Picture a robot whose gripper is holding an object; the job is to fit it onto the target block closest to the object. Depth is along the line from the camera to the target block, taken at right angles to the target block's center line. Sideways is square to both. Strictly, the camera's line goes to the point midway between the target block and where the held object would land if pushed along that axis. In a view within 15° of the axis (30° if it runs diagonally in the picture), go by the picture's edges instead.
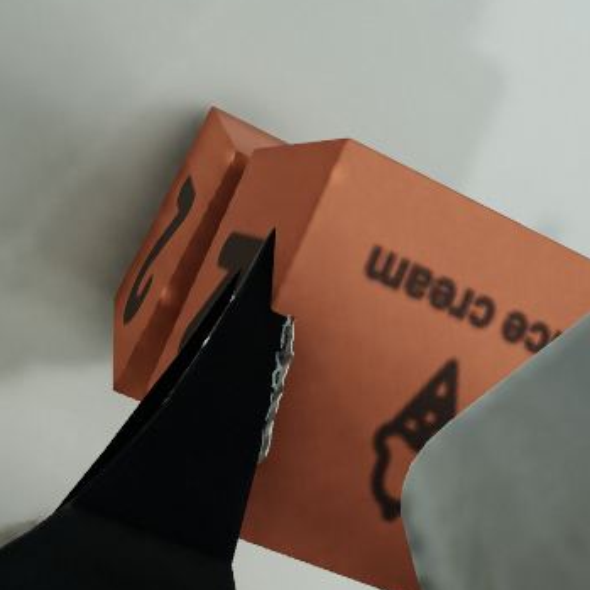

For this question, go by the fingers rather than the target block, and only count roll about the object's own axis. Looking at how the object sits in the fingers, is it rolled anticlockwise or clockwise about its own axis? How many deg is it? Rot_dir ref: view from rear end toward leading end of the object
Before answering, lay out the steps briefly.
Across its leading end, its midline runs from (264, 471) to (379, 208)
Square in the fingers, that would run from (264, 471) to (380, 208)
So it's rolled about 0°
Answer: 0°
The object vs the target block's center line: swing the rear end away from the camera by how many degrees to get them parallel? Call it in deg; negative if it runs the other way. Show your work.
Leading end at (322, 338)
30 mm back along its center line: (384, 370)
If it were straight, that would be at (362, 417)
The difference has a component of 29.4 px nearer to the camera
At about 6.18 px/mm, that's 29.4 / 6.18 = 4.8 mm
Its rear end leans asin(4.8 / 30) = 9° that way, so its leading end points further from the camera
Answer: 9
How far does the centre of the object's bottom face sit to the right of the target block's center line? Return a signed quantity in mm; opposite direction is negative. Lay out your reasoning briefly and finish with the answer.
Leading end at (322, 338), target block at (294, 326)
Gap along the axis ≈ 12.0 mm
Pushed straight on, it lands at (310, 313)
Its miss has a component of 19.6 px to the right
Scale that way ≈ 5.46 px/mm
Offset = 19.6 / 5.46 = 3.6 mm
Answer: 3.6
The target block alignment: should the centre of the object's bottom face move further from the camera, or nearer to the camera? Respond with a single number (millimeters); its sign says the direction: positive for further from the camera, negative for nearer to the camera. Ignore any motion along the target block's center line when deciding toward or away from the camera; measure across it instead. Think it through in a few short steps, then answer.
Leading end at (322, 338), target block at (294, 326)
Gap along the axis ≈ 12.0 mm
Pushed straight on, it lands at (310, 313)
Its miss has a component of 4.7 px nearer to the camera
Scale that way ≈ 5.02 px/mm
Offset = 4.7 / 5.02 = 0.9 mm
Answer: 0.9
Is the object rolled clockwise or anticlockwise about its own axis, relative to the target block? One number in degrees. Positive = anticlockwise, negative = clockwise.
0
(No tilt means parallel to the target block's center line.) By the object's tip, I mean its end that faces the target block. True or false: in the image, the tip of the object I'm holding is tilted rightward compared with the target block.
False
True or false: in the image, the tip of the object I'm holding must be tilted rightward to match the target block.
True
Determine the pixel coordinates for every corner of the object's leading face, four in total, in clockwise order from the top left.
(254, 147), (495, 264), (387, 519), (131, 420)
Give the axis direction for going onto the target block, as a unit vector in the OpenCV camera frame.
[-0.19, -0.27, 0.95]
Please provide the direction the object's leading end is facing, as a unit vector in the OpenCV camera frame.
[-0.29, -0.04, 0.96]
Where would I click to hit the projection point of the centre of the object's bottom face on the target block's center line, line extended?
(306, 351)
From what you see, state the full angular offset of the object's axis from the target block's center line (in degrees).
14
